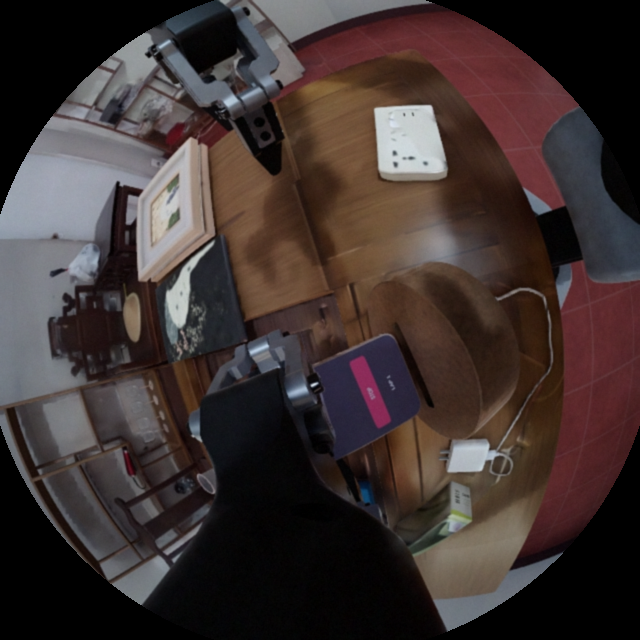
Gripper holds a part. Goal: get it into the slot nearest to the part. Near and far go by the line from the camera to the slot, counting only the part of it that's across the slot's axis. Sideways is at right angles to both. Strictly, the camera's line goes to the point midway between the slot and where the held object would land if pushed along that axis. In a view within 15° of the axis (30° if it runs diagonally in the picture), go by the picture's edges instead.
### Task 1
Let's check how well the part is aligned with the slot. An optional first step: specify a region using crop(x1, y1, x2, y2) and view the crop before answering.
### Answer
crop(280, 280, 450, 450)
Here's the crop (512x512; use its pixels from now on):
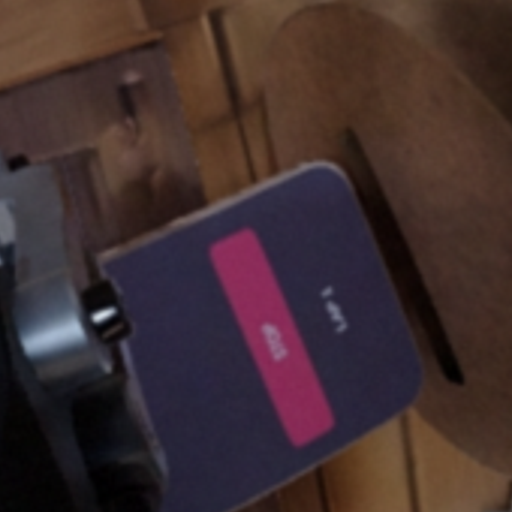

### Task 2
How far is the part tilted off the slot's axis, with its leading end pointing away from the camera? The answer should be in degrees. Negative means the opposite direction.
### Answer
+4

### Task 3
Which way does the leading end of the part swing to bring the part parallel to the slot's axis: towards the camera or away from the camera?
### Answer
Towards

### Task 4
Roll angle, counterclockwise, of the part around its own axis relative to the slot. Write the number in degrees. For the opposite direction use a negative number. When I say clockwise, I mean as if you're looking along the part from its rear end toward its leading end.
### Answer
0

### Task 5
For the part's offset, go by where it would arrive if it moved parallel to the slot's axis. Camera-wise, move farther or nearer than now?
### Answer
Nearer

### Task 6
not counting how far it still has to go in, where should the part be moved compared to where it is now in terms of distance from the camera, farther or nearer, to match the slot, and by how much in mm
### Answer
nearer, 8.5 mm

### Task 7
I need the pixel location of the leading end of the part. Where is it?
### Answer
[385, 273]

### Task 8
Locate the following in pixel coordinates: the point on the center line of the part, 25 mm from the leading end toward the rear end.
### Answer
[310, 316]

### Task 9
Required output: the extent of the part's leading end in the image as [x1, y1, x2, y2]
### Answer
[334, 166, 431, 374]

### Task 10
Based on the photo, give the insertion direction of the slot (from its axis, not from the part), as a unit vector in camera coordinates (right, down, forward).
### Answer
[0.89, -0.42, 0.15]

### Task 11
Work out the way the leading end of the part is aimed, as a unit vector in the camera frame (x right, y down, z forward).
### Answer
[0.90, -0.37, 0.21]

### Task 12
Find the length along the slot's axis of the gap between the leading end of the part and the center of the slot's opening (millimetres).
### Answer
3.1
